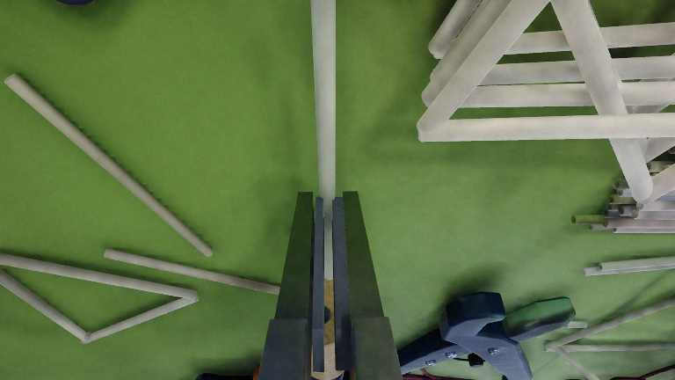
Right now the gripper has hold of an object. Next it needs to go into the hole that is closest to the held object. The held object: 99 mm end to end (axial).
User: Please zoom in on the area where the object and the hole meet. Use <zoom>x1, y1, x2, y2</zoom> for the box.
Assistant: <zoom>270, 190, 430, 350</zoom>
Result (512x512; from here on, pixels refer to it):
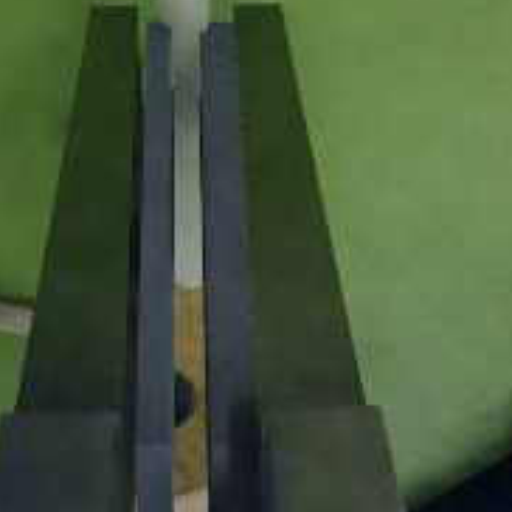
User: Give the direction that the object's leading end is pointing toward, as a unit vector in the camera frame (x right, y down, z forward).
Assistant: [-0.01, 0.65, 0.76]
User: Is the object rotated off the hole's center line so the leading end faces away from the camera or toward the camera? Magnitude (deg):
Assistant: Away, 1°
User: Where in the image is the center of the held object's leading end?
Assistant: (190, 274)
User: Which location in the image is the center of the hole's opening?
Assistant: (164, 399)
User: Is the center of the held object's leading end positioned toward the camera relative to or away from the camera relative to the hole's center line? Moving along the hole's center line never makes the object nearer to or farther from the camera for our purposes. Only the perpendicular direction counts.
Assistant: Away
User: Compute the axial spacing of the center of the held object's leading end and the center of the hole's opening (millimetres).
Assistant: 18 mm
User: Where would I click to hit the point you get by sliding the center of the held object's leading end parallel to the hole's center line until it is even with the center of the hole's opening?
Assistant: (195, 346)
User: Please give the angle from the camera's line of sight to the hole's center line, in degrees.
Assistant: 24°
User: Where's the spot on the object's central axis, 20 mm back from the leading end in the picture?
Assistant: (188, 178)
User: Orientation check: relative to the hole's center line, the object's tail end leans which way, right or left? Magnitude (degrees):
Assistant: Right, 1°
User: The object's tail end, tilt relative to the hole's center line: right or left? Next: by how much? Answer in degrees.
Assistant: Right, 1°
